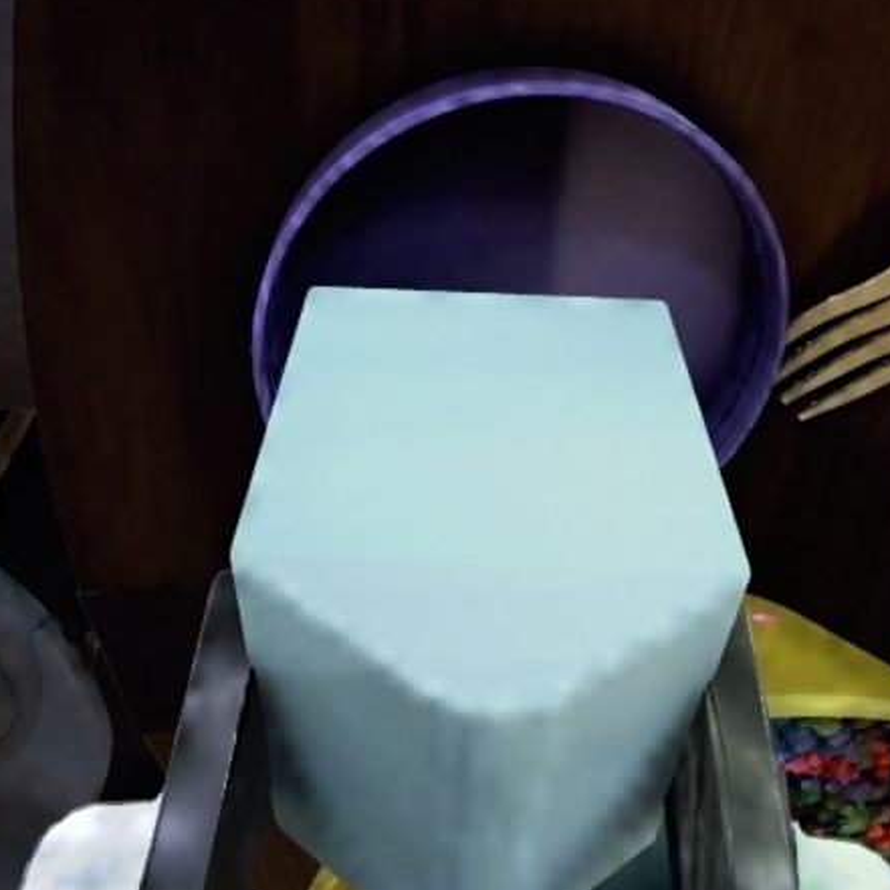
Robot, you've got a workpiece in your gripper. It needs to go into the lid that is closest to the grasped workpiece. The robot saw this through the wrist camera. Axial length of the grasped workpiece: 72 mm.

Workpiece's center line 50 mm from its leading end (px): [473, 689]
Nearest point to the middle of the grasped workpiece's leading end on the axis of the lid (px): [540, 428]
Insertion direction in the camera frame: [-0.09, -0.61, 0.79]
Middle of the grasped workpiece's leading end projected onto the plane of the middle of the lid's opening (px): [466, 375]
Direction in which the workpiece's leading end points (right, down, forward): [0.02, -0.66, 0.75]
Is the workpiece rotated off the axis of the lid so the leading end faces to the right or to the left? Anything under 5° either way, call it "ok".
Right
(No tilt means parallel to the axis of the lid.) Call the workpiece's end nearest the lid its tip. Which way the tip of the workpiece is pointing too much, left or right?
It points too much to the right.
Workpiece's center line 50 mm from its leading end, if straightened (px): [521, 672]
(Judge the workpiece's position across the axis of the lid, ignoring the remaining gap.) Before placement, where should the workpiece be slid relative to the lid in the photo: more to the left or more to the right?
It should be slid more to the right.
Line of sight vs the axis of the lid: 30.6°
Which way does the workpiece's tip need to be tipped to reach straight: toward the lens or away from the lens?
Away from the lens, by 1.9°.
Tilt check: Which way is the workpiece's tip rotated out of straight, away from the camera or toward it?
The tip is rotated 1.9° toward the camera.
